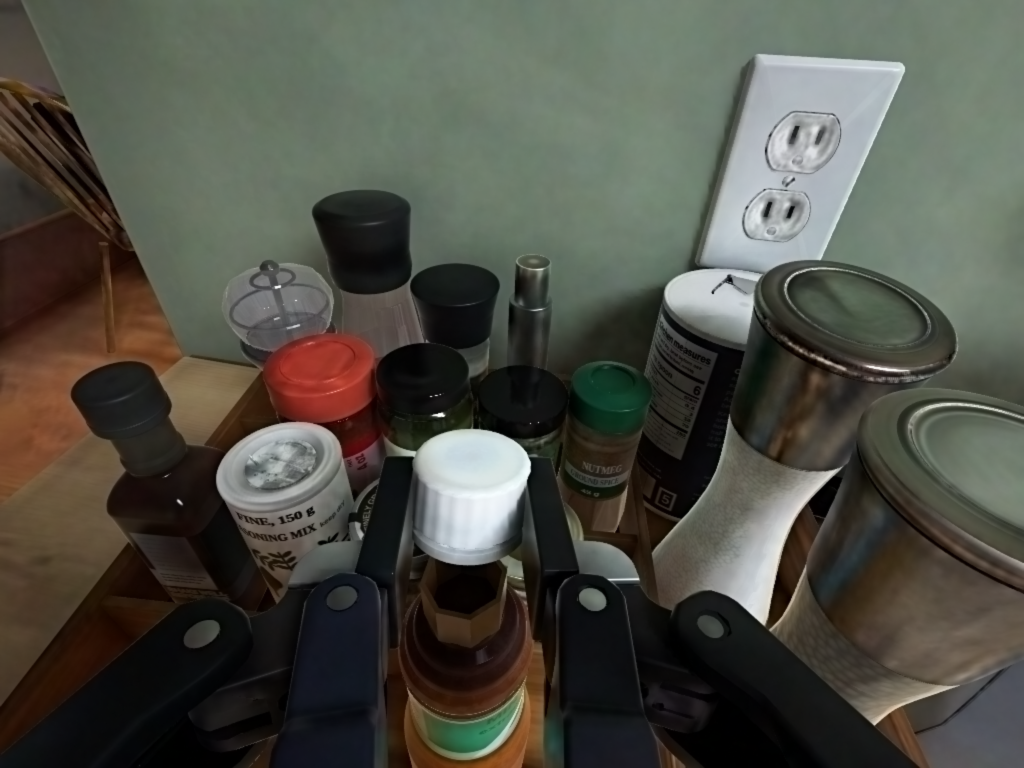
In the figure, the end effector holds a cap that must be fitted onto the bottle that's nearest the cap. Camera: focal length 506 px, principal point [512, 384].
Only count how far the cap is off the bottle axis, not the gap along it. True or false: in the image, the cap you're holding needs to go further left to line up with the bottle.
True
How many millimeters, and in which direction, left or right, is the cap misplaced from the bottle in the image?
1.9 mm, right
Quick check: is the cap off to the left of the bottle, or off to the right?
It's off to the right.
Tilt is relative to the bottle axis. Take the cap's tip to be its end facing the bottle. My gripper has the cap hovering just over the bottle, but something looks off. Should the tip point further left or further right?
Further right.
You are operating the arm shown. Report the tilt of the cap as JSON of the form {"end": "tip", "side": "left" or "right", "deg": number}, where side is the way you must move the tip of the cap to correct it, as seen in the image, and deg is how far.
{"end": "tip", "side": "right", "deg": 3.9}
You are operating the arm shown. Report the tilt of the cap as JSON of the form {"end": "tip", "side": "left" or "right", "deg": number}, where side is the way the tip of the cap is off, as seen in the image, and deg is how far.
{"end": "tip", "side": "left", "deg": 3.9}
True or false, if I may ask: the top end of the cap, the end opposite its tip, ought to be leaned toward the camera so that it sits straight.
True
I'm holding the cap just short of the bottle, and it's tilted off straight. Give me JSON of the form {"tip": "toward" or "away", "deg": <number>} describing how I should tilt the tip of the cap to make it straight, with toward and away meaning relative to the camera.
{"tip": "away", "deg": 12.6}
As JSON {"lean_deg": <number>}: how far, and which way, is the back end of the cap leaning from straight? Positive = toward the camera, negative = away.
{"lean_deg": -12.6}
